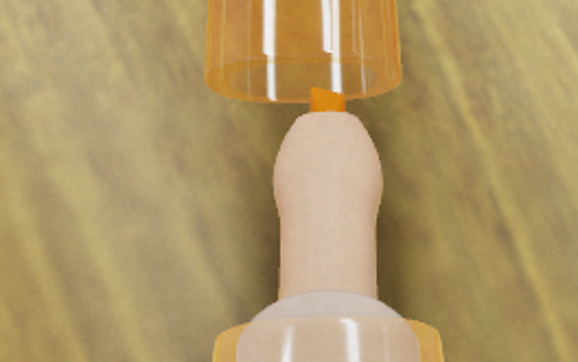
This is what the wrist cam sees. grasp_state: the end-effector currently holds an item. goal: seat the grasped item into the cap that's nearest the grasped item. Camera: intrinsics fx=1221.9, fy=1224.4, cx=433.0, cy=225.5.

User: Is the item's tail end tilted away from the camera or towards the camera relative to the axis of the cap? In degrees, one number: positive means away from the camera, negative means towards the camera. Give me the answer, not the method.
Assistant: -10

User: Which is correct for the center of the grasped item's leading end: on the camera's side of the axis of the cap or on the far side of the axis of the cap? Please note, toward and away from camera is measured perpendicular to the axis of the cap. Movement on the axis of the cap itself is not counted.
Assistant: camera's side

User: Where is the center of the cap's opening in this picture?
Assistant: (303, 80)

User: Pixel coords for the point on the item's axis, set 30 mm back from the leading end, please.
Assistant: (328, 312)

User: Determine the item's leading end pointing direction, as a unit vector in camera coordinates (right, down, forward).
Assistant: [-0.04, -0.90, 0.44]

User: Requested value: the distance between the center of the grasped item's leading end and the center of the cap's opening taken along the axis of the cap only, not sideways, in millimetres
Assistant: 2.8 mm

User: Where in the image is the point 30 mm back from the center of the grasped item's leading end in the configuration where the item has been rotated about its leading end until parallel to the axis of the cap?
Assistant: (332, 325)

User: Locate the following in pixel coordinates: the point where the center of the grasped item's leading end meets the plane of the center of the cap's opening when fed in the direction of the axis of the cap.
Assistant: (326, 67)
